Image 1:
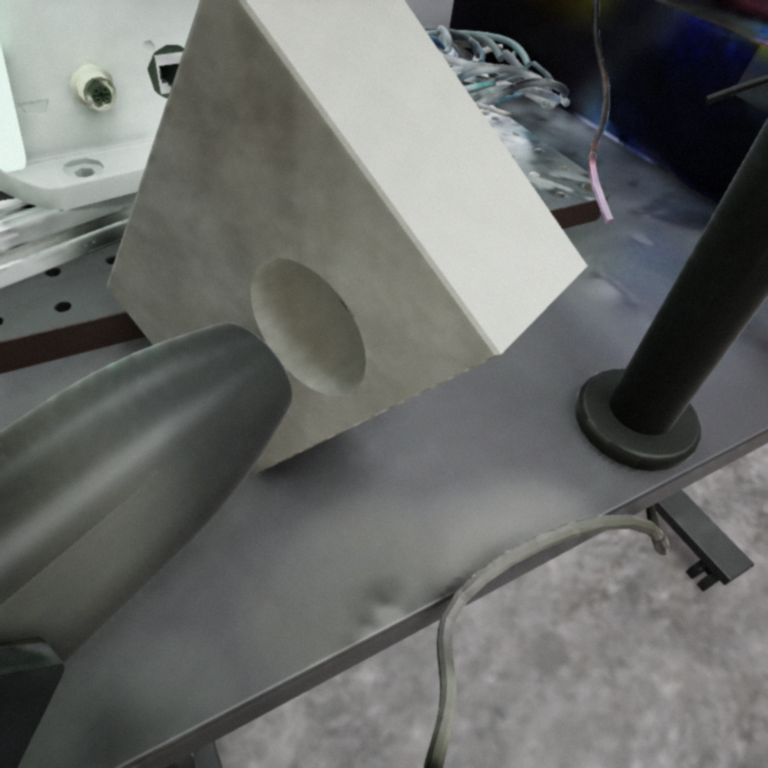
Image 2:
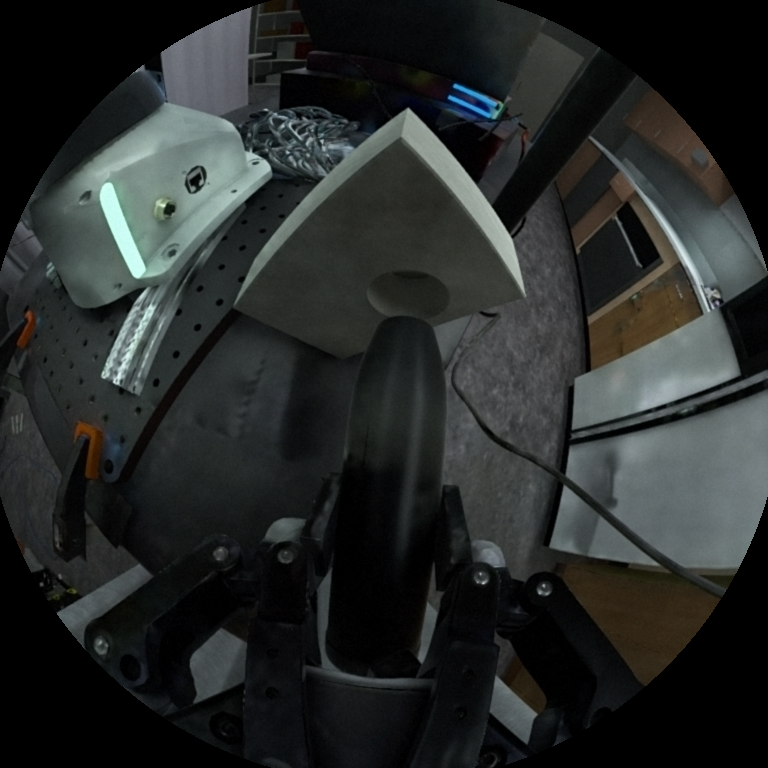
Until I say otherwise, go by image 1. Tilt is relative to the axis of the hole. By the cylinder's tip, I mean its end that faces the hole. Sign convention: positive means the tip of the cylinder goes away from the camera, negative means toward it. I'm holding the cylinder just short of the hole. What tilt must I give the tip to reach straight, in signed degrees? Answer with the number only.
2
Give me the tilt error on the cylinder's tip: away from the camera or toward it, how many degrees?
Toward the camera, 2°
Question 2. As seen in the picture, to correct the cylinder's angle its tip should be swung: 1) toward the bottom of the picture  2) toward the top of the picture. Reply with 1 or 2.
1
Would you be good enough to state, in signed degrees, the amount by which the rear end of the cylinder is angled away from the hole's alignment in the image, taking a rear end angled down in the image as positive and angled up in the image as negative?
+4°
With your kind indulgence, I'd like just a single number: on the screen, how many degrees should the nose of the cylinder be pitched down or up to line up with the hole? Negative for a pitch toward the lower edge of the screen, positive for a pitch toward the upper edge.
-4°
